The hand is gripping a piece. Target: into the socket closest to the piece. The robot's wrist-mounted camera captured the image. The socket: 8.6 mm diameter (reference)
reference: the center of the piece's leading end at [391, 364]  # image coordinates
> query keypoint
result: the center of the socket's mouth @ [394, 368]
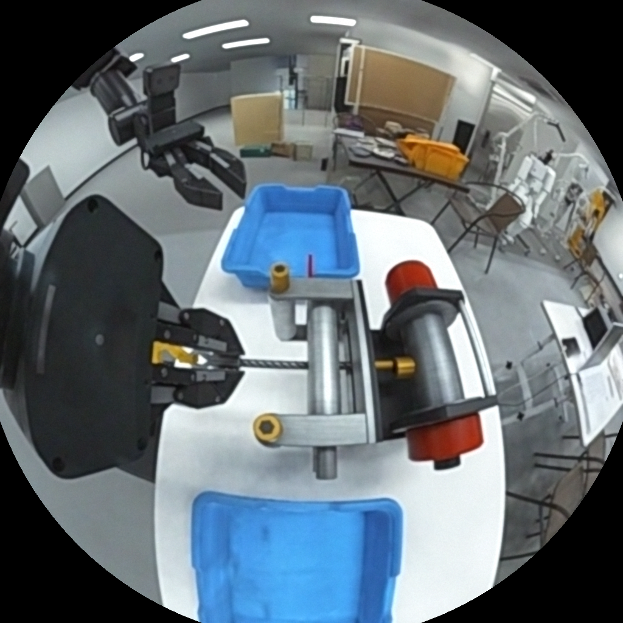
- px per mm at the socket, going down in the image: 1.1
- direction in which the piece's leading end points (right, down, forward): [1.00, 0.04, 0.09]
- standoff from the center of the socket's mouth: 1 mm
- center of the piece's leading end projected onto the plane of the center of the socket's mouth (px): [392, 364]
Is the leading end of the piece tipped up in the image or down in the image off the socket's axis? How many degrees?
0°
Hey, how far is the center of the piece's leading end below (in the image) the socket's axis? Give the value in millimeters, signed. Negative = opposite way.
-4
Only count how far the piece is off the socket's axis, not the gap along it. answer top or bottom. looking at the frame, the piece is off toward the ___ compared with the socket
top
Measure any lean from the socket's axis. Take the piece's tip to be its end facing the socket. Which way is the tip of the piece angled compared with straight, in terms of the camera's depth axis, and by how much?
Away from the camera, 3°
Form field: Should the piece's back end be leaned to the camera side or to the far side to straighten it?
The back end should be leaned 3° to the far side.
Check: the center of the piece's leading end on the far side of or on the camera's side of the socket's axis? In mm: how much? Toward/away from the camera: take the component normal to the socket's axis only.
Can't tell exactly from this view: somewhere between 2 mm to the camera's side and 9 mm to the far side. A closer look or another angle would help.
